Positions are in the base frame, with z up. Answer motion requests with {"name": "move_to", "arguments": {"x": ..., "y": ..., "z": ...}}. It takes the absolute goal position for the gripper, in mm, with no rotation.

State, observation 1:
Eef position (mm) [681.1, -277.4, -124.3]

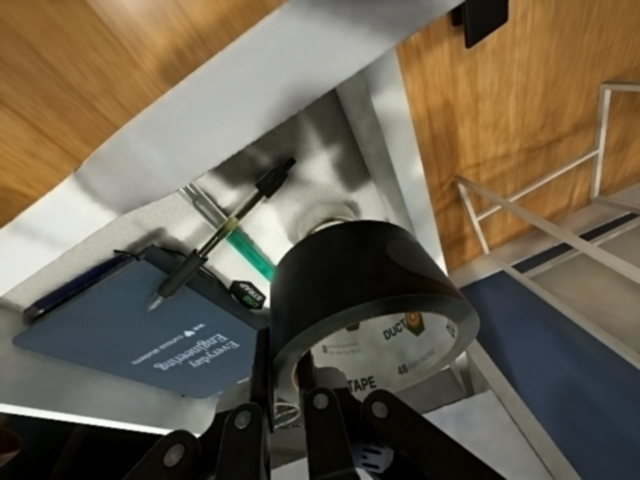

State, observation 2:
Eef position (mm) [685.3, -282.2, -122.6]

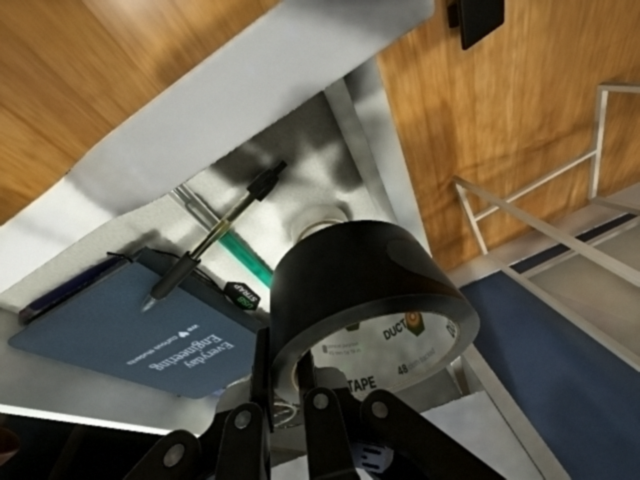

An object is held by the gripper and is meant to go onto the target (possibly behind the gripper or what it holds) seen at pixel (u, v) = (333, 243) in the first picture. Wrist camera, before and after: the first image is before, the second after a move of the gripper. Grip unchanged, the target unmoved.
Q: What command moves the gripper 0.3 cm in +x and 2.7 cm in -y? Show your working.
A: Now at [685.3, -282.2, -122.6]
Move by [3.0, -27.0, 0.0]
x: 685.3 + 3.0 = 688.3
y: -282.2 - 27.0 = -309.2
z: -122.6 + 0.0 = -122.6
=> {"name": "move_to", "arguments": {"x": 688.3, "y": -309.2, "z": -122.6}}
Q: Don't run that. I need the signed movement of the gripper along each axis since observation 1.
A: [4.2, -4.8, 1.7]
